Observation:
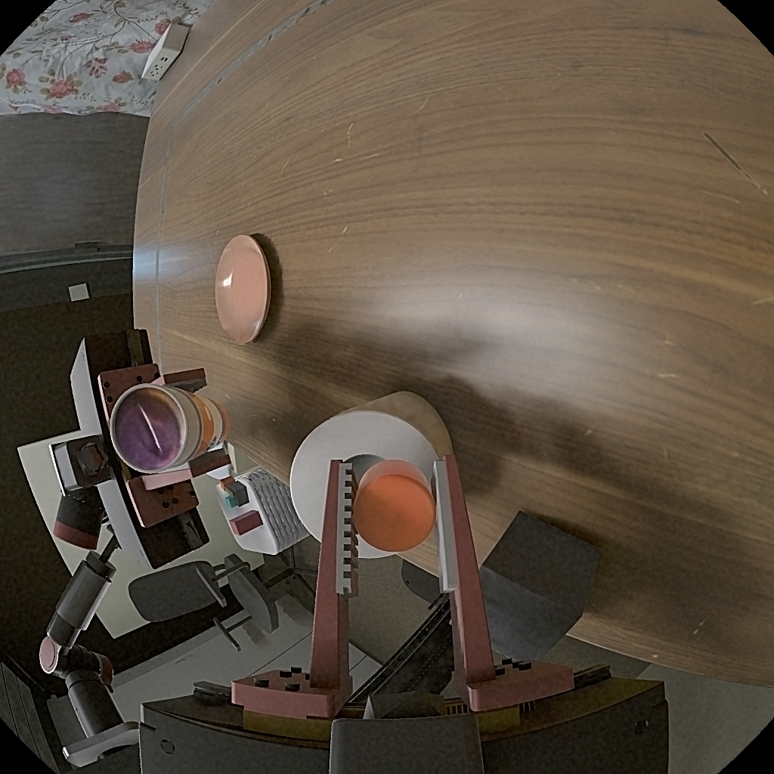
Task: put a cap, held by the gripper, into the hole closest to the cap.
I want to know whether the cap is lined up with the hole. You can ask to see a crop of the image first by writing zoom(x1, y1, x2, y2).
zoom(250, 370, 470, 590)
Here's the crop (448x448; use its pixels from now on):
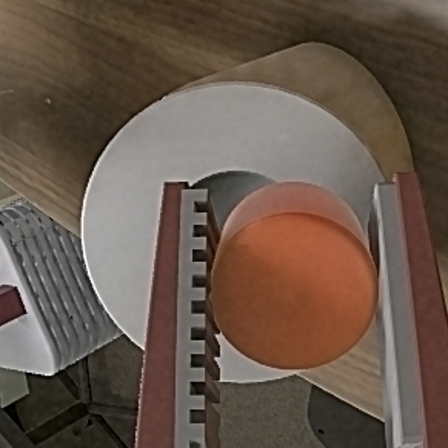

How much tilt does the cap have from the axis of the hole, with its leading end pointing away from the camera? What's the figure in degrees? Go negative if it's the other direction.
+1

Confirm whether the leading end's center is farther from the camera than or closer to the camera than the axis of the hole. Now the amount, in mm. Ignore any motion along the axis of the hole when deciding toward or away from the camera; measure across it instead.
4 mm closer

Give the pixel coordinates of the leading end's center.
[292, 251]

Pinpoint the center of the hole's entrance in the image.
[237, 242]

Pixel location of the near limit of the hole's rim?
[241, 170]

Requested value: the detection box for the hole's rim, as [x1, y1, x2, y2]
[164, 170, 312, 310]

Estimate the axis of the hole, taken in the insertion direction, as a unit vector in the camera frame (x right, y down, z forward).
[0.00, -0.01, 1.00]

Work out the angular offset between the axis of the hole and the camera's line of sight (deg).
17

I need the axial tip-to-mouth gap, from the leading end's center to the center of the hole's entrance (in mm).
18

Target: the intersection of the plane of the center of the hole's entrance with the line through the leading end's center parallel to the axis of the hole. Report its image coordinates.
[290, 225]

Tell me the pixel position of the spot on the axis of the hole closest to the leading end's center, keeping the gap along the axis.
[232, 270]
